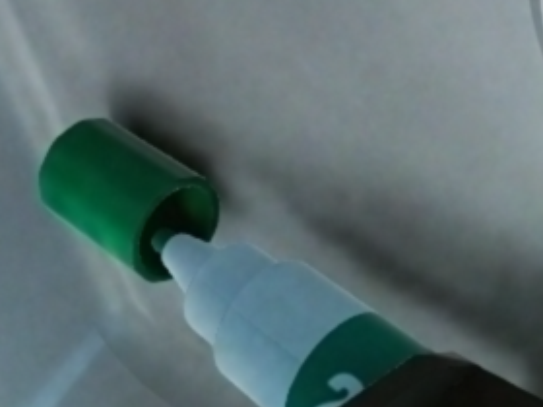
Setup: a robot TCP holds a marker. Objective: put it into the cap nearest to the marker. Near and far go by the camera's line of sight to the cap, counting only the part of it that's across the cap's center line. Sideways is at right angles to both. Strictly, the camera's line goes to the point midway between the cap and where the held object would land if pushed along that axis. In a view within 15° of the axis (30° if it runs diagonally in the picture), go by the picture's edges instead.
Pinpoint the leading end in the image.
[159, 236]

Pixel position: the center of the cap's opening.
[178, 231]

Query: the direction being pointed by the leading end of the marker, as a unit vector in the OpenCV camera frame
[-0.59, -0.43, 0.68]

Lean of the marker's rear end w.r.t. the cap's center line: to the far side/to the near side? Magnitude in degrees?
near side, 1°

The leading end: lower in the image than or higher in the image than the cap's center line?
lower

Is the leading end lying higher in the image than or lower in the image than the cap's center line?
lower

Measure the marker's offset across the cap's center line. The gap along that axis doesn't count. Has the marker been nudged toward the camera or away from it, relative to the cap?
Toward it

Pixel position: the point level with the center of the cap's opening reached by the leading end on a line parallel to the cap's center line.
[156, 234]

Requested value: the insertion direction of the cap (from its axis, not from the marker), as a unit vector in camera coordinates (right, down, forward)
[-0.63, -0.40, 0.67]

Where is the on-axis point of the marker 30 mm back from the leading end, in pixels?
[311, 355]

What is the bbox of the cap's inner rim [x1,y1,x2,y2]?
[140, 187, 213, 274]

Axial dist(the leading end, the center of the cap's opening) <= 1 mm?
yes
